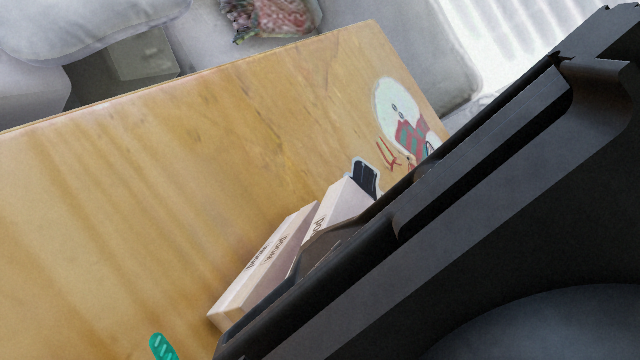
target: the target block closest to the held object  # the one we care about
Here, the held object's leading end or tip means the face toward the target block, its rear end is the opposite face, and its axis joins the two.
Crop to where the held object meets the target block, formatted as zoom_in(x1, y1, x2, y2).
zoom_in(160, 90, 420, 350)
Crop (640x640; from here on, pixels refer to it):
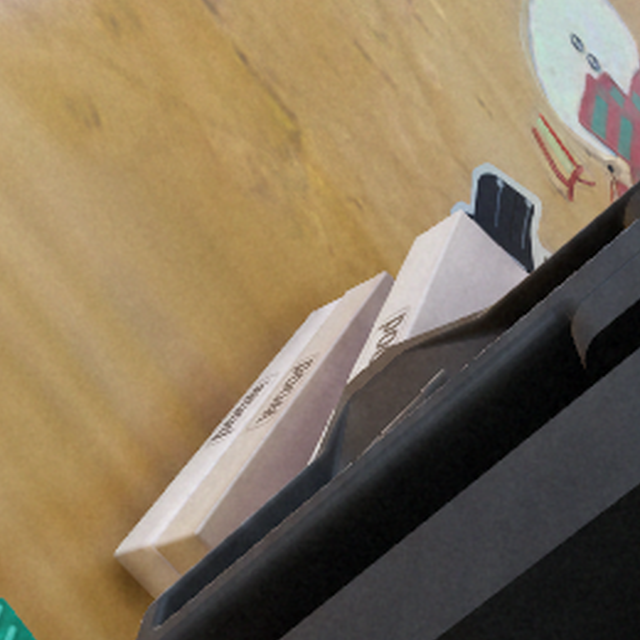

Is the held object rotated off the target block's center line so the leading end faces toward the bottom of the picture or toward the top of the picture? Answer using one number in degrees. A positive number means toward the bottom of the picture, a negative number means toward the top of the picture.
4

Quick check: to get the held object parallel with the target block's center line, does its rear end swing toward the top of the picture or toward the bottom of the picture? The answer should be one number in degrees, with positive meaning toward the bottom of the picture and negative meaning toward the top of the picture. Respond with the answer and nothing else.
4

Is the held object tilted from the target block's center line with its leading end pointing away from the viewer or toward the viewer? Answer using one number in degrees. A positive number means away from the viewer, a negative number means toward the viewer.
-1

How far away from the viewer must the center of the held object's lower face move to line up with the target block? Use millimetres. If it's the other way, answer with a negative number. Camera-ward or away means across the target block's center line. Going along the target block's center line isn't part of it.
0

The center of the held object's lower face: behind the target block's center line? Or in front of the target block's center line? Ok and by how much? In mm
0 mm

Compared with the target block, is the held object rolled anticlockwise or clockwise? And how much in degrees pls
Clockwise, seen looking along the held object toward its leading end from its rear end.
7° anticlockwise

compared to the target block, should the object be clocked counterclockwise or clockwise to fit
clockwise

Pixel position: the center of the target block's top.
(345, 426)

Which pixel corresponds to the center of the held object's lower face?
(400, 408)

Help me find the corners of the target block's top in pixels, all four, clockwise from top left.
(387, 266), (457, 349), (291, 636), (191, 533)

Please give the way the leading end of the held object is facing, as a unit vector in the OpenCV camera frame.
[-0.64, 0.44, 0.63]

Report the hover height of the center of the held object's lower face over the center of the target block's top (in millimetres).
16

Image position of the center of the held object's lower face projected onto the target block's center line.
(400, 405)

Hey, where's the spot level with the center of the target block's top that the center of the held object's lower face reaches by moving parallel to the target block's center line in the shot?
(345, 428)
